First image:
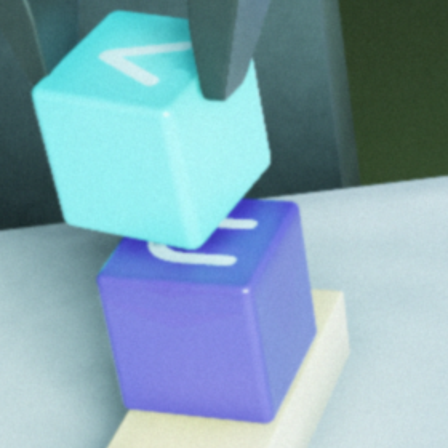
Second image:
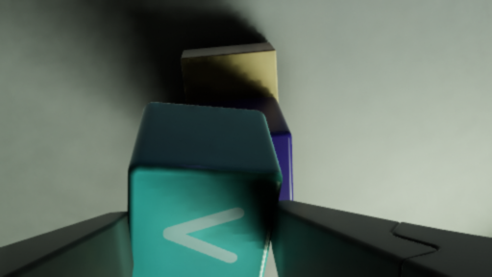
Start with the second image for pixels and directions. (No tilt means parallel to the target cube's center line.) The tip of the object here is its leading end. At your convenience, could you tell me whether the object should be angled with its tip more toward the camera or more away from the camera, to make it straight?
Away
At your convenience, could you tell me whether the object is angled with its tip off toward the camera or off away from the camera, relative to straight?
Toward
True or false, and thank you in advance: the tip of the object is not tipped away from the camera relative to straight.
True
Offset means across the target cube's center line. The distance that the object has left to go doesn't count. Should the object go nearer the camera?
No
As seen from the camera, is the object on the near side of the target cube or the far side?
near
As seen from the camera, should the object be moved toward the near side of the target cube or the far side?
far
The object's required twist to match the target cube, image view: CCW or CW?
CCW
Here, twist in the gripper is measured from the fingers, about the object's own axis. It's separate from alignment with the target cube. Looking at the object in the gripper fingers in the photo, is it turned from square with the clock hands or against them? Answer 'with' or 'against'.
with
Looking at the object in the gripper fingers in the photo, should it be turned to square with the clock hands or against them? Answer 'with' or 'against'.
against
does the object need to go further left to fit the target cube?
no
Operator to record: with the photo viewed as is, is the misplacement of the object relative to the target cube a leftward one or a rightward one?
Leftward
